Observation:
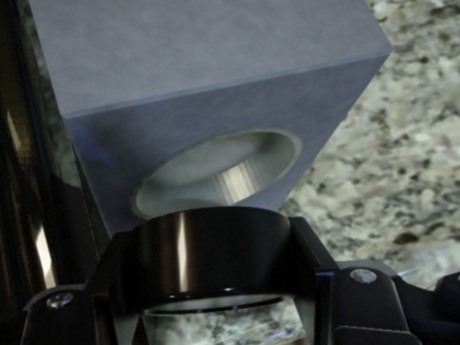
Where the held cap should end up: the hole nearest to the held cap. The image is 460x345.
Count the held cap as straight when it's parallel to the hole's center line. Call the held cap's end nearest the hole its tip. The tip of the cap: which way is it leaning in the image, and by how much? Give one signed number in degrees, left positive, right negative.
-15°
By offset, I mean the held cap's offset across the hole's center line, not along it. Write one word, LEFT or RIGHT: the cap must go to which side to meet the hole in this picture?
RIGHT
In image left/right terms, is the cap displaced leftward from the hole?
Yes
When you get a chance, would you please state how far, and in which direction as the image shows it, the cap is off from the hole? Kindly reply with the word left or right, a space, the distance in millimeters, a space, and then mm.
left 7.5 mm
